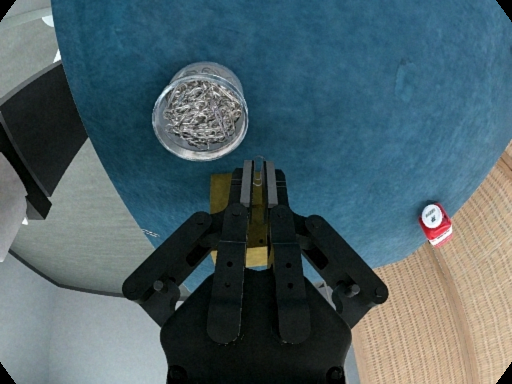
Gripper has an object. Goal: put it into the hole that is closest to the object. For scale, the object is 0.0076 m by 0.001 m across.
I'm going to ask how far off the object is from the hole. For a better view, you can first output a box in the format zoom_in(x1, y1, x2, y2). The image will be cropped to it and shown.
zoom_in(220, 140, 320, 240)
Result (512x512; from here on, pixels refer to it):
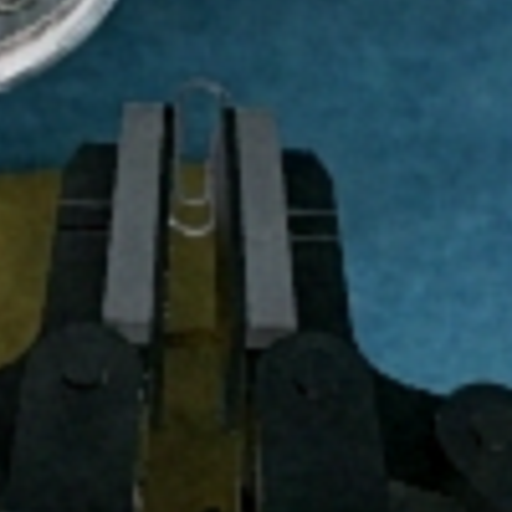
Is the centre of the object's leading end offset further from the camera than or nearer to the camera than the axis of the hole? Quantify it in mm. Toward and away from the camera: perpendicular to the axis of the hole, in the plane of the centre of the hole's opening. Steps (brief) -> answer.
Leading end at (189, 232), hole at (183, 339)
Gap along the axis ≈ 24.7 mm
Pushed straight in, it lands at (182, 338)
Its miss has a component of 1.1 px further from the camera
Scale that way ≈ 4.85 px/mm
Offset = 1.1 / 4.85 = 0.2 mm
Final answer: further, 0.2 mm
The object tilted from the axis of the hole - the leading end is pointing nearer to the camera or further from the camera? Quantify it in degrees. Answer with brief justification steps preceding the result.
Leading end at (189, 232)
20 mm back along its center line: (196, 131)
If it were straight, that would be at (197, 128)
The difference has a component of 2.6 px nearer to the camera
At about 4.94 px/mm, that's 2.6 / 4.94 = 0.5 mm
Its tail end leans asin(0.5 / 20) = 1° that way, so its leading end points further from the camera
Final answer: further, 1°
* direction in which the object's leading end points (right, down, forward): [-0.04, 0.65, 0.76]
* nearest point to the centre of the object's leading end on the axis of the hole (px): (190, 234)
